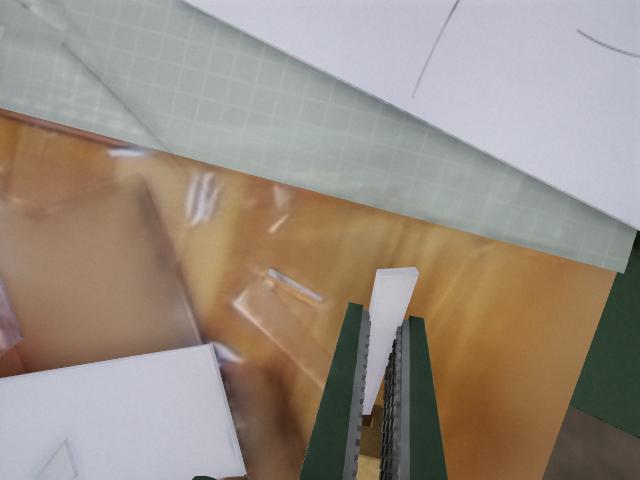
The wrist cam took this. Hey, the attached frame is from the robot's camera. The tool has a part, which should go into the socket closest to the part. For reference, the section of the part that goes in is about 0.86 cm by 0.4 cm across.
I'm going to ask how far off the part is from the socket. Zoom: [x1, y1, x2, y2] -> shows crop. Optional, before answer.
[320, 340, 430, 450]
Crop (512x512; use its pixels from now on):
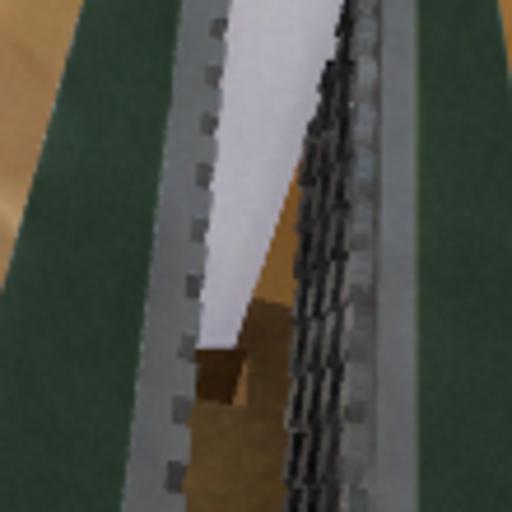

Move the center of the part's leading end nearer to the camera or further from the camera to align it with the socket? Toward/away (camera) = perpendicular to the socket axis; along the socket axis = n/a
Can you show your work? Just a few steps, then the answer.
Leading end at (186, 331), socket at (175, 362)
Gap along the axis ≈ 0.8 mm
Pushed straight in, it lands at (183, 338)
Its miss has a component of 24.7 px further from the camera
Scale that way ≈ 9.77 px/mm
Offset = 24.7 / 9.77 = 2.5 mm
Answer: nearer

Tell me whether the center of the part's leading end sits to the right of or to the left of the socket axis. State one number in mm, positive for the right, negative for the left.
0.1

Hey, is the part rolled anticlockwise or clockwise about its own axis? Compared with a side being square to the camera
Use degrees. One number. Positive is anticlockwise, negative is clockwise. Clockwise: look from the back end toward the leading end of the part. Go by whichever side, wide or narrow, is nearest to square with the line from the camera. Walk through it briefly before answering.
Across its leading end, its midline runs from (142, 329) to (229, 332)
Square to the camera, that would run from (142, 317) to (229, 344)
So it's rolled about 20° anticlockwise
Answer: 20

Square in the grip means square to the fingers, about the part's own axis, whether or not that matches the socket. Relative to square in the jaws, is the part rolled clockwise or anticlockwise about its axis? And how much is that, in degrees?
anticlockwise, 14°

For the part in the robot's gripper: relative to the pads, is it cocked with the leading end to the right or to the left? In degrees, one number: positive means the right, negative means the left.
1

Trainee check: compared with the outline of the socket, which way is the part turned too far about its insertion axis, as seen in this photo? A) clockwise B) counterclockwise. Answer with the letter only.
B

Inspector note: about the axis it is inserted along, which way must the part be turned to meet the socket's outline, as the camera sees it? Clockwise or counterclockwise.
clockwise

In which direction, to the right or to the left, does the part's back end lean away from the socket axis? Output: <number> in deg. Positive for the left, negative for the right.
1

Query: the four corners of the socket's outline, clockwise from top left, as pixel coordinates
(108, 316), (248, 349), (245, 408), (101, 375)

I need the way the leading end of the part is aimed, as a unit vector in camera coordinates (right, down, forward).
[-0.16, 0.88, 0.44]
